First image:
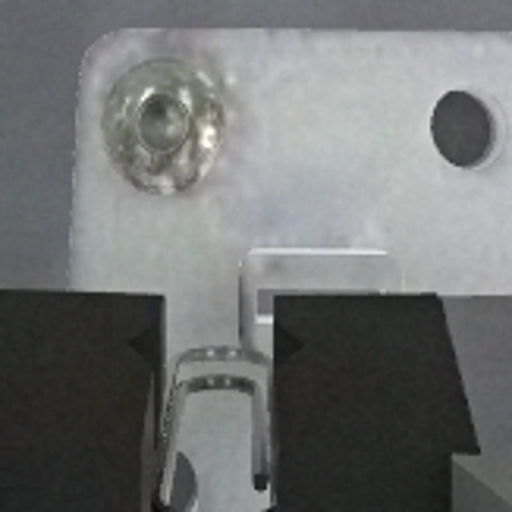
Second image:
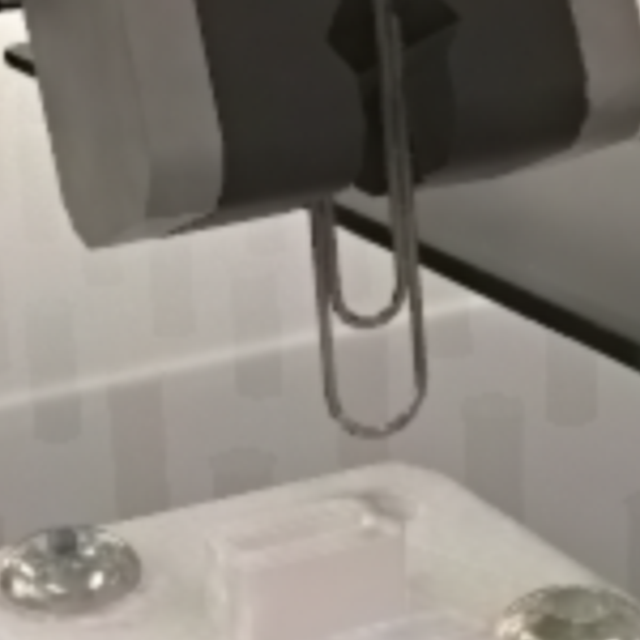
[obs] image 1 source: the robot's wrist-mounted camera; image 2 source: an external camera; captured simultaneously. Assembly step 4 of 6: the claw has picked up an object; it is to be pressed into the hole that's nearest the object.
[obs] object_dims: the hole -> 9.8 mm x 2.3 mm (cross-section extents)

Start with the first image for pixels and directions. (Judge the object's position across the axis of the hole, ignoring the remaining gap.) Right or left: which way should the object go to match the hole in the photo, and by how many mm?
Right, 7 mm

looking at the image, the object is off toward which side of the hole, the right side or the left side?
the left side

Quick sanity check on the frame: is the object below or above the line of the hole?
Below

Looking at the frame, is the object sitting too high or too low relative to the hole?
Too low

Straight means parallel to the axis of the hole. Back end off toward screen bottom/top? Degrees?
Toward screen bottom, 6°
